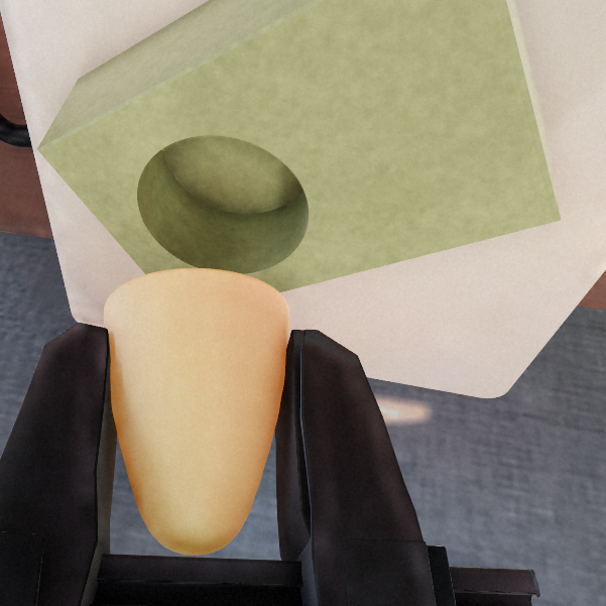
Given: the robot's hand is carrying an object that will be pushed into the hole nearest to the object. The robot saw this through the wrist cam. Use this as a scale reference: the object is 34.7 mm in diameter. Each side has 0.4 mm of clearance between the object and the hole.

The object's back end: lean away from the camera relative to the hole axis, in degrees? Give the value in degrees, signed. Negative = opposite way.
+12
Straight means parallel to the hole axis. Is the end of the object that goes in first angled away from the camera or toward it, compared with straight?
toward
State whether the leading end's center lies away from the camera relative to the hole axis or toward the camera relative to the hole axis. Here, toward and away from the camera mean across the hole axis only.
Away
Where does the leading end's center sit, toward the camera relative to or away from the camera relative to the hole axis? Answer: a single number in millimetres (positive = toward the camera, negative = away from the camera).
-4.1
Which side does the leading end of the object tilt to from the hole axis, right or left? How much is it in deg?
Left, 14°
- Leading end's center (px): (196, 312)
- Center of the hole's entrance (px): (220, 212)
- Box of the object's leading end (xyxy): [104, 264, 288, 347]
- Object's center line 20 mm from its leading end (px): (194, 413)
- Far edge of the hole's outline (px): (204, 270)
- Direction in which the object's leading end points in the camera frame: [0.02, -0.93, 0.36]
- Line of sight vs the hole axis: 42°
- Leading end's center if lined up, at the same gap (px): (195, 297)
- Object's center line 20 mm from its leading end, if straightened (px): (170, 399)
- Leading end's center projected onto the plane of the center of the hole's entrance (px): (220, 227)
